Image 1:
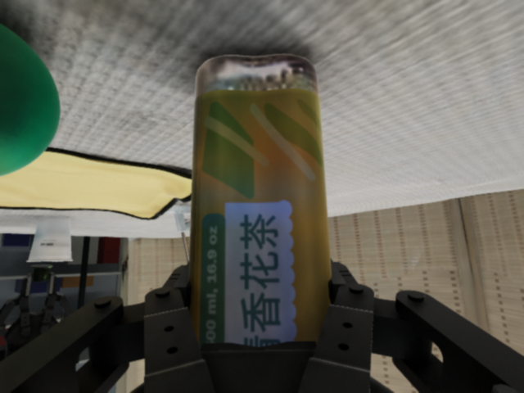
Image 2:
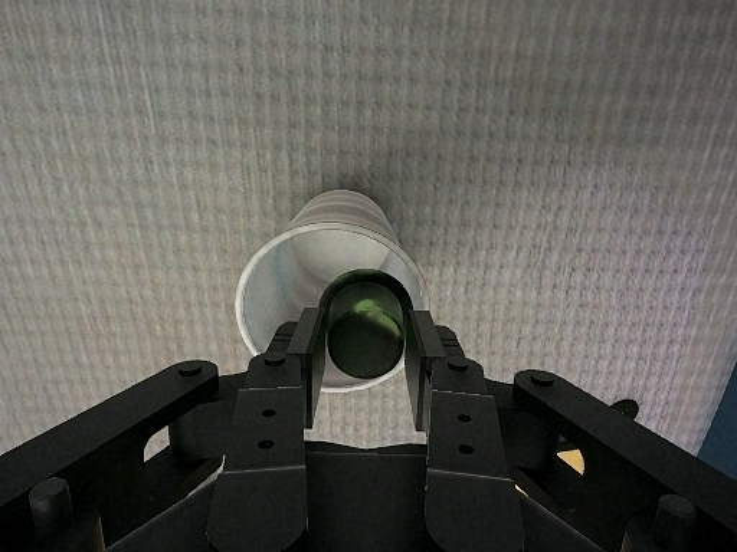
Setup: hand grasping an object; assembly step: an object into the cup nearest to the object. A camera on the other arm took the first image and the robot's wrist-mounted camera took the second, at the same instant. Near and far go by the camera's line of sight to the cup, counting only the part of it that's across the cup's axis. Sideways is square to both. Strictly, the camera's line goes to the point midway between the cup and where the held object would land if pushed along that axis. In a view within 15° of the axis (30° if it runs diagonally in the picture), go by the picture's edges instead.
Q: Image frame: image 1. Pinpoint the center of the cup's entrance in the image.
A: (50, 261)
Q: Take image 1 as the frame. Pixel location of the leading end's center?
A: (41, 265)
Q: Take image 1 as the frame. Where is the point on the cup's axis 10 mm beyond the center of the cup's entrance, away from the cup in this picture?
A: (49, 266)
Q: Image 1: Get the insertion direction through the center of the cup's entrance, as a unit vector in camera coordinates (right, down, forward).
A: [-0.02, -0.98, 0.20]
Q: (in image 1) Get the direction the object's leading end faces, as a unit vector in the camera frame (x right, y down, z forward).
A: [0.08, -0.99, 0.07]
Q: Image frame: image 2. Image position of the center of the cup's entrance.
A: (332, 315)
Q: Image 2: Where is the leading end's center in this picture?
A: (365, 314)
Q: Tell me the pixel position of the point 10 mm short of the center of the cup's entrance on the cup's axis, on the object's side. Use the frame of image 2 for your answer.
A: (331, 329)
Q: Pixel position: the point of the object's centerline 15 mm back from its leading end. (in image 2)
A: (365, 329)
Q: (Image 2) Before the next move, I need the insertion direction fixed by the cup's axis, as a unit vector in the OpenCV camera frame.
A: [-0.01, -0.42, 0.91]
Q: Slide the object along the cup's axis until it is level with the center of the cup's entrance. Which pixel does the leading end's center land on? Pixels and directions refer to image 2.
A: (365, 303)
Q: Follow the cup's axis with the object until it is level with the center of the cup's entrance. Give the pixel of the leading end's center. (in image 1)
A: (42, 261)
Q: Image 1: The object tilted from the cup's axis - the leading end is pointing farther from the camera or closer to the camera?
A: closer
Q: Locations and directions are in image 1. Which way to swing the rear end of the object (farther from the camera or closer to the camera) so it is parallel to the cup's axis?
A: closer
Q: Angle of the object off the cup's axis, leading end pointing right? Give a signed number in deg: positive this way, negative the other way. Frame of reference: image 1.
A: +1
